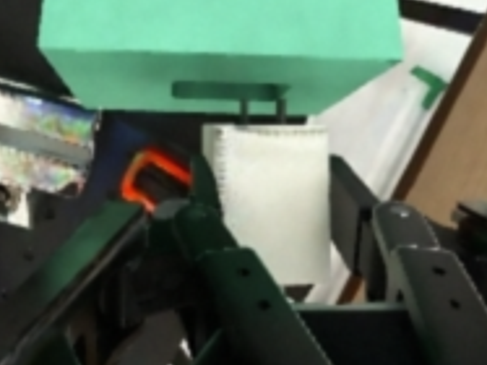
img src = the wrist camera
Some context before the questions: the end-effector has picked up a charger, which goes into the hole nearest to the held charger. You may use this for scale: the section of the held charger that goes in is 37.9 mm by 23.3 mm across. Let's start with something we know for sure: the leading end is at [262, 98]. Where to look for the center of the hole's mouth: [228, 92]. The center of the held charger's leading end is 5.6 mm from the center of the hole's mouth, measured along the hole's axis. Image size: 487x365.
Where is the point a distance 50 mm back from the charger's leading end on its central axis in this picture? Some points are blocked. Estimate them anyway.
[264, 254]
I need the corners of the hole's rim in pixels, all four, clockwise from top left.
[171, 80], [294, 84], [276, 102], [170, 98]
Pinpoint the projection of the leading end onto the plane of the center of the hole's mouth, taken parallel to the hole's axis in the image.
[262, 82]
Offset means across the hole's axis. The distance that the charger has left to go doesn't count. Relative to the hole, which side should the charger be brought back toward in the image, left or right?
Left
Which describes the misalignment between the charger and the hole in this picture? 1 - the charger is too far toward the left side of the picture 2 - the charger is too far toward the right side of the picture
2
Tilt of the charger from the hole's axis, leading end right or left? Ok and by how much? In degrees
0°
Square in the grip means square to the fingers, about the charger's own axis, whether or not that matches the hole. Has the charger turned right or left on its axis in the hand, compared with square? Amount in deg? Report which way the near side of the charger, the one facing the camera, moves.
Right, 6°
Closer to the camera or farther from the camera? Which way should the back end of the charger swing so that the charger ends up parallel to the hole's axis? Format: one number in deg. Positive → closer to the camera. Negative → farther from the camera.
11
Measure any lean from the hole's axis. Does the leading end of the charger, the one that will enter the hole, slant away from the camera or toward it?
toward
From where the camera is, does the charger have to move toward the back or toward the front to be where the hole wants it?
back
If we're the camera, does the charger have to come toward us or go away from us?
away from us
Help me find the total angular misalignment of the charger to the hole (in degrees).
11°
